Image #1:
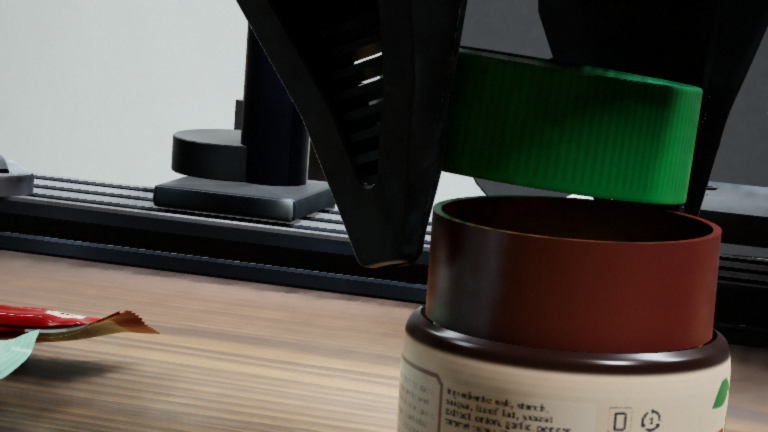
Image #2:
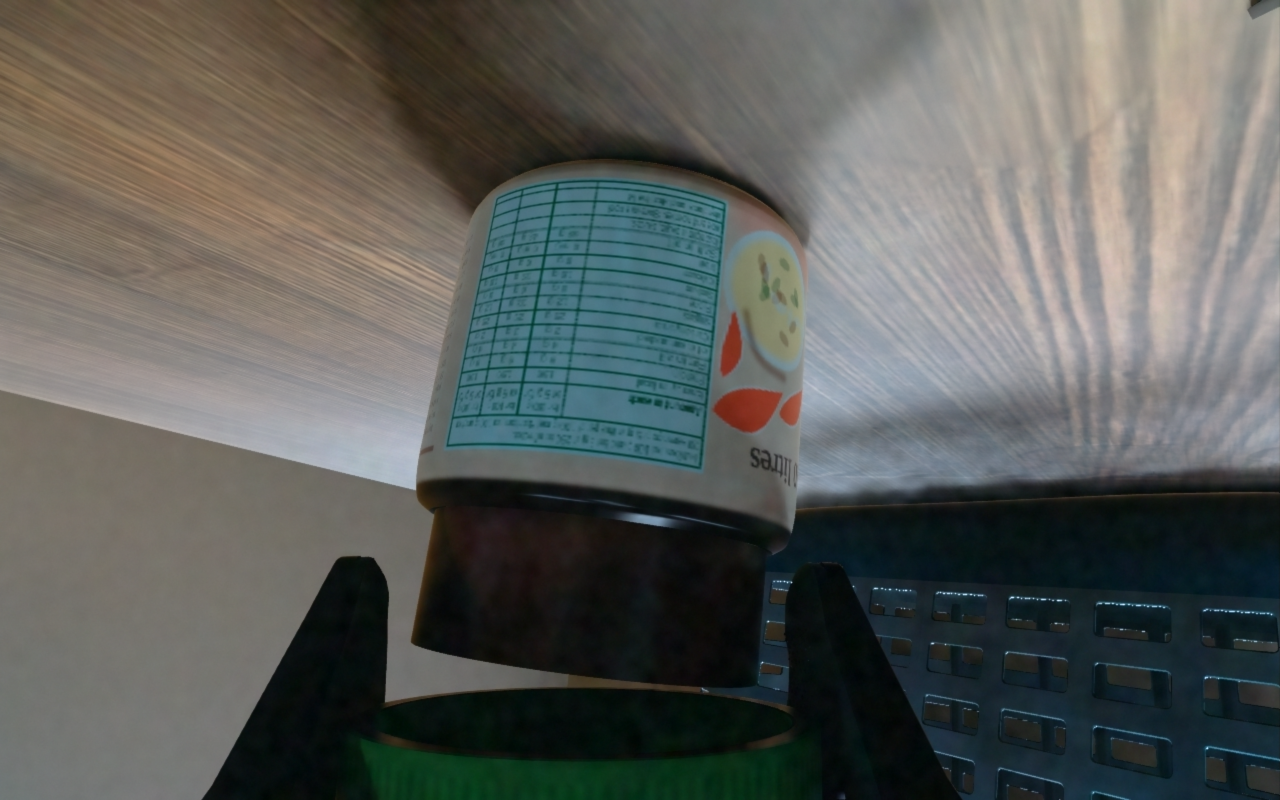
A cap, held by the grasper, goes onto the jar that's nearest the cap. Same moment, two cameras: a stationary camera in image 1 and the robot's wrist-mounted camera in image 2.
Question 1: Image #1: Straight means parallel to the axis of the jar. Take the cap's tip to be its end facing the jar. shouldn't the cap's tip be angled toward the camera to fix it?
no

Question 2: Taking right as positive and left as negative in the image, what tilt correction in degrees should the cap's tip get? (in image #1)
5°

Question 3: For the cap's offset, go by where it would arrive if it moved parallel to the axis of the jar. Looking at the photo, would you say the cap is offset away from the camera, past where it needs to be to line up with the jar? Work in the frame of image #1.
Yes

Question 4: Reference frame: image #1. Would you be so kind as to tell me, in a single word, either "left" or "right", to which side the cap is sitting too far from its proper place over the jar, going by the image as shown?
left

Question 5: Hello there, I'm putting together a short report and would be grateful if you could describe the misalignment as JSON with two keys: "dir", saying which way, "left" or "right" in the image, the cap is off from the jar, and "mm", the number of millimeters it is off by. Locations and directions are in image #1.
{"dir": "left", "mm": 11}
